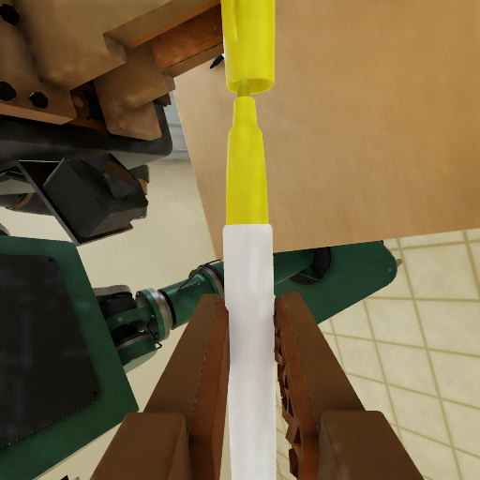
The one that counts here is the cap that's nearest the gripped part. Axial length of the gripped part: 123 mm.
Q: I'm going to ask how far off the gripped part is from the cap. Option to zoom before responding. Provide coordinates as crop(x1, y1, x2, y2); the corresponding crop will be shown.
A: crop(130, 0, 350, 220)
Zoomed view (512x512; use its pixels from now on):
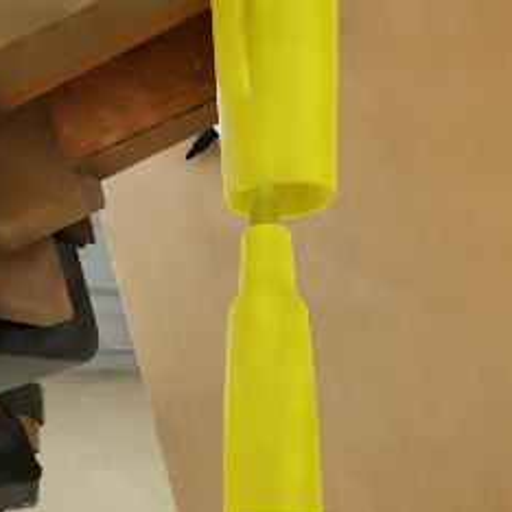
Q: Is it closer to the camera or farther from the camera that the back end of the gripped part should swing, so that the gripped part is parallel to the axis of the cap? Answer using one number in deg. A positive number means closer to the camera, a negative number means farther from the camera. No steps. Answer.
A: -14
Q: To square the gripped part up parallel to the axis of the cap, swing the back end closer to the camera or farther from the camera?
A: Farther
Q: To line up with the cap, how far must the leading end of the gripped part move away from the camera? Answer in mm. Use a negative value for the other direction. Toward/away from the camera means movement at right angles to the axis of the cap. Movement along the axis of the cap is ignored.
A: 9
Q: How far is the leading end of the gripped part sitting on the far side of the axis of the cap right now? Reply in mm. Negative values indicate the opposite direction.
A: -9
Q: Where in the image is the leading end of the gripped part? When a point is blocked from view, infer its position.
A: (264, 179)
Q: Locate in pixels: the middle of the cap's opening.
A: (279, 201)
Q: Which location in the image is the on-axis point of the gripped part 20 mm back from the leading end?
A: (269, 371)
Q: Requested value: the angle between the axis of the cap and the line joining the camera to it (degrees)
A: 73
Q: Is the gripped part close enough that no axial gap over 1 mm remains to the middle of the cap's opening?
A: Yes
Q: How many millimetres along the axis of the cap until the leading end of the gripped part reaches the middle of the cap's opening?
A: 1 mm
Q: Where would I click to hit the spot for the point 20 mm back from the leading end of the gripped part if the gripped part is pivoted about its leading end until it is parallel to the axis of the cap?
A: (270, 379)
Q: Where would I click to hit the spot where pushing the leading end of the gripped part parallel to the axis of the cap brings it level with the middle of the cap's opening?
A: (264, 172)
